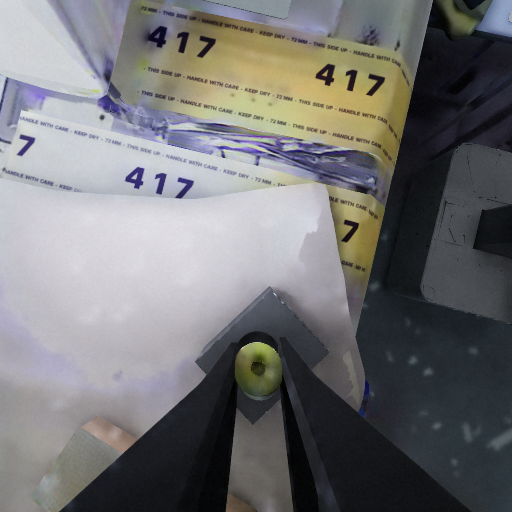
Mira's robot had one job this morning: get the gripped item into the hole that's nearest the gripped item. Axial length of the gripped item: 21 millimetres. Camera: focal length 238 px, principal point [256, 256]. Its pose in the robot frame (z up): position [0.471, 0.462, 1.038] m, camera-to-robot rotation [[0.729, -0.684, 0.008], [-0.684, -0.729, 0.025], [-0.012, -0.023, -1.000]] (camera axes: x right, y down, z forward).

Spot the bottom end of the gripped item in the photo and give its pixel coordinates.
[258, 375]

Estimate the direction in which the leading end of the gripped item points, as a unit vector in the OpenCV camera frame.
[0.02, 0.59, 0.81]

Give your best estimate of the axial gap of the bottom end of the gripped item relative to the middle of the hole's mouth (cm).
2.58

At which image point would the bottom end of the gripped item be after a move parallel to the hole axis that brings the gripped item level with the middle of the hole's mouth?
[258, 353]

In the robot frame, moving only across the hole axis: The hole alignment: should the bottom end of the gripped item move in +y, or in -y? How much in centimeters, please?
0.01 cm +y

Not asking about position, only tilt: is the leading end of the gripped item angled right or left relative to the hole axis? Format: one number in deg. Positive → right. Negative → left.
1

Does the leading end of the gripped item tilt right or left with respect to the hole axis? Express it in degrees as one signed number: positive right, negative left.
1

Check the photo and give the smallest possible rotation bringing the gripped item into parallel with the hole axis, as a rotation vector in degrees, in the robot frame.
[26, -23, 0]

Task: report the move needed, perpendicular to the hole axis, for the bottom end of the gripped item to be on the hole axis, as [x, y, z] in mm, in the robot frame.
[-0.4, 0.1, 0.0]

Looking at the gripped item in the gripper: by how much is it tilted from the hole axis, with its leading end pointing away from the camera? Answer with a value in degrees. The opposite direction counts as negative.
34
